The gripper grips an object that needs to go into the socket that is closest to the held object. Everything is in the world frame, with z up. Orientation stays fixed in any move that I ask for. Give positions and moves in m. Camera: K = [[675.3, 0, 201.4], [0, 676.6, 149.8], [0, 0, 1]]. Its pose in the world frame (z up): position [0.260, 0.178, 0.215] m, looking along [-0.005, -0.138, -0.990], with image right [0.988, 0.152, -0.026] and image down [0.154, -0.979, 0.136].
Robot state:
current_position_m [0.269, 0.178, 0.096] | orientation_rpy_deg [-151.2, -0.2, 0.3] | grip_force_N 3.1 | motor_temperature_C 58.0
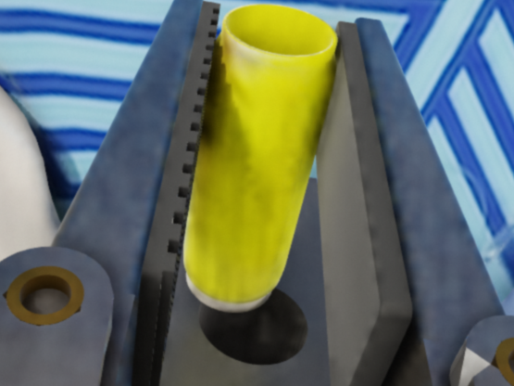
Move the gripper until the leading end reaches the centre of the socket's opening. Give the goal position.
[0.276, 0.169, 0.093]
